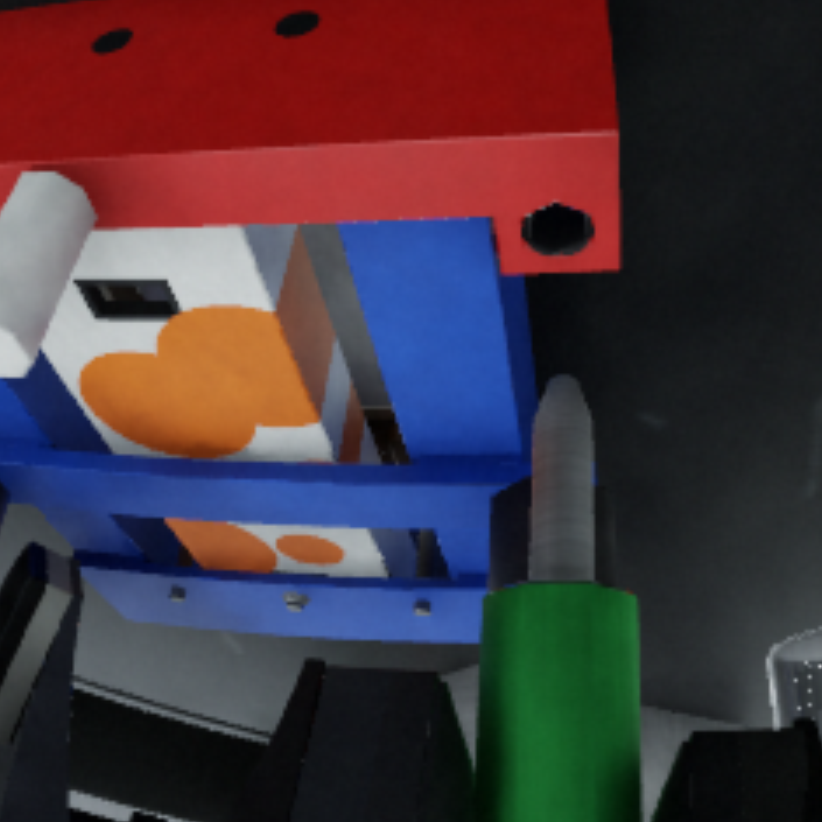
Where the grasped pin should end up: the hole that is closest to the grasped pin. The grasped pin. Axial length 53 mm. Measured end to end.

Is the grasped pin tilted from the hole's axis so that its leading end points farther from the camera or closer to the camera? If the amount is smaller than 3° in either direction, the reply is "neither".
closer
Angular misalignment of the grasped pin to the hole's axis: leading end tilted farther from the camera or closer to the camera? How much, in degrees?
6° closer
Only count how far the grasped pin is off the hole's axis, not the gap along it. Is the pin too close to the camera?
Yes.
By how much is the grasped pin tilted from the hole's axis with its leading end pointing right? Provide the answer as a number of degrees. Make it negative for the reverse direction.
1
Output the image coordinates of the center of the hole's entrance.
(557, 232)
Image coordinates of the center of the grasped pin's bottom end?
(563, 380)
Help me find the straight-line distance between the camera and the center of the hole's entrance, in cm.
12.0 cm
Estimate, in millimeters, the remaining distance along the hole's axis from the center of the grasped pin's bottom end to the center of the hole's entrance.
26.6 mm
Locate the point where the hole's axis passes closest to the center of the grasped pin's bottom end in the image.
(559, 404)
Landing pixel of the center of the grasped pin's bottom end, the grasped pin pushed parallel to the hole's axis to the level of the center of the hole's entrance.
(561, 206)
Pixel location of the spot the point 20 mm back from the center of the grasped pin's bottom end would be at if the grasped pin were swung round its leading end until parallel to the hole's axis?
(566, 551)
